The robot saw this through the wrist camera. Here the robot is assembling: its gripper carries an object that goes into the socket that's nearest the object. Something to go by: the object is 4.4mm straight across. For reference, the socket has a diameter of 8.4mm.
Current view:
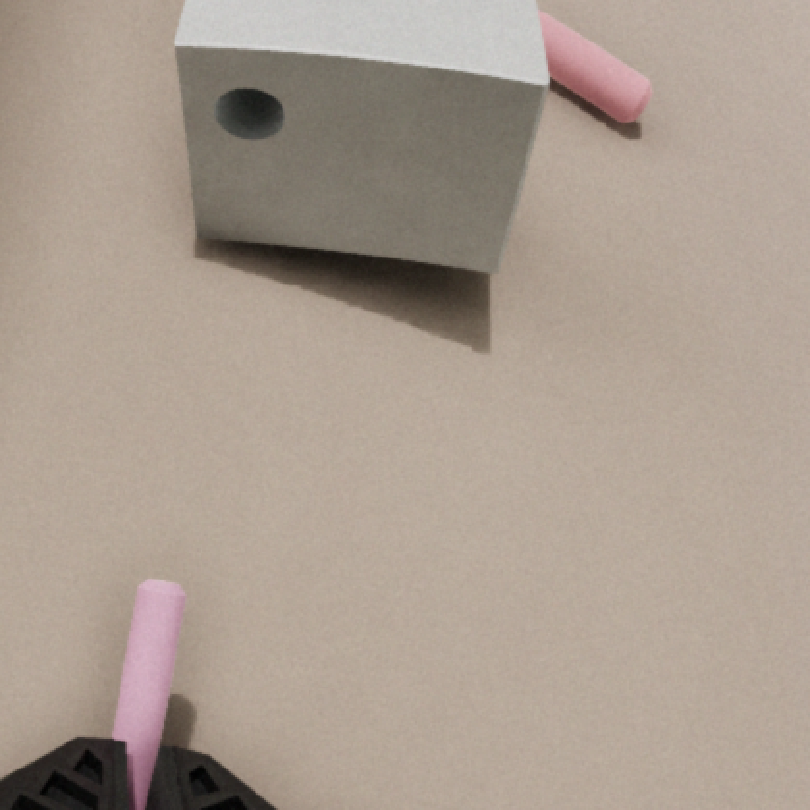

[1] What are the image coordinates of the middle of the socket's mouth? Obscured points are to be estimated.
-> (249, 114)

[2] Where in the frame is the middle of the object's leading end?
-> (163, 582)

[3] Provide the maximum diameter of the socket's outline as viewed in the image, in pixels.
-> 72 px

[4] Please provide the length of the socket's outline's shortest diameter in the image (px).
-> 51 px

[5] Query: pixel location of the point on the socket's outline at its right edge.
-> (284, 120)

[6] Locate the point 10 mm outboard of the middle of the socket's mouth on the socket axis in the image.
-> (240, 167)

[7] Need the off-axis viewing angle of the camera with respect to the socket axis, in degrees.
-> 40°

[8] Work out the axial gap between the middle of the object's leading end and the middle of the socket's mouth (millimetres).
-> 62 mm

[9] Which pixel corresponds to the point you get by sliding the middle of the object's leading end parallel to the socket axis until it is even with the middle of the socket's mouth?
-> (245, 117)

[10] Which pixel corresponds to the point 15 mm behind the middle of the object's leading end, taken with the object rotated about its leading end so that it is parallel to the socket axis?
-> (134, 745)

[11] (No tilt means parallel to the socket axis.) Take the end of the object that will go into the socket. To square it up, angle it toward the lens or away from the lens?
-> Away from the lens

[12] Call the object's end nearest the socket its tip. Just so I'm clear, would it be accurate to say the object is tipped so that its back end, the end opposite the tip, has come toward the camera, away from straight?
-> No
